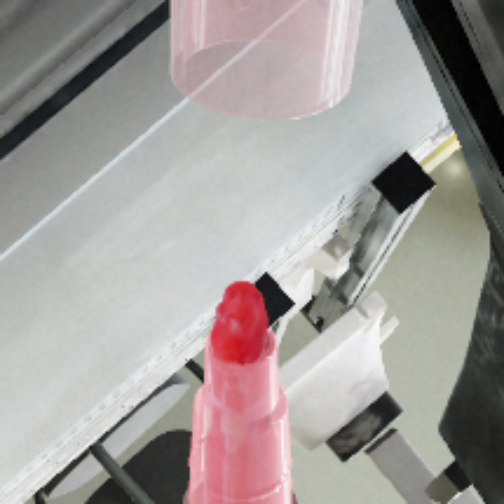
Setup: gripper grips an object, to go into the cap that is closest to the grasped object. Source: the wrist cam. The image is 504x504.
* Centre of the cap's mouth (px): (260, 76)
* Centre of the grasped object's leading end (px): (242, 283)
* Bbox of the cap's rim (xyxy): [182, 40, 337, 114]
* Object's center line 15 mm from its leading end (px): (242, 422)
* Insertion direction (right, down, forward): [0.04, -0.68, -0.73]
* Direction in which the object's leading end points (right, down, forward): [-0.02, -0.68, -0.74]
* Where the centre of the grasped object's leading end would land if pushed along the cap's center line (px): (258, 86)
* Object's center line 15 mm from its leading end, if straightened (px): (232, 422)
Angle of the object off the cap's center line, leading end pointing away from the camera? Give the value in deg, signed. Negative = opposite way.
-1
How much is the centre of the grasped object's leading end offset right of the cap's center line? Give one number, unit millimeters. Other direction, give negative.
-0.1
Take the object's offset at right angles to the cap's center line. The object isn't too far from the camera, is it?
No, it isn't.
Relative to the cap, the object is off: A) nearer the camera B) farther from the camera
A
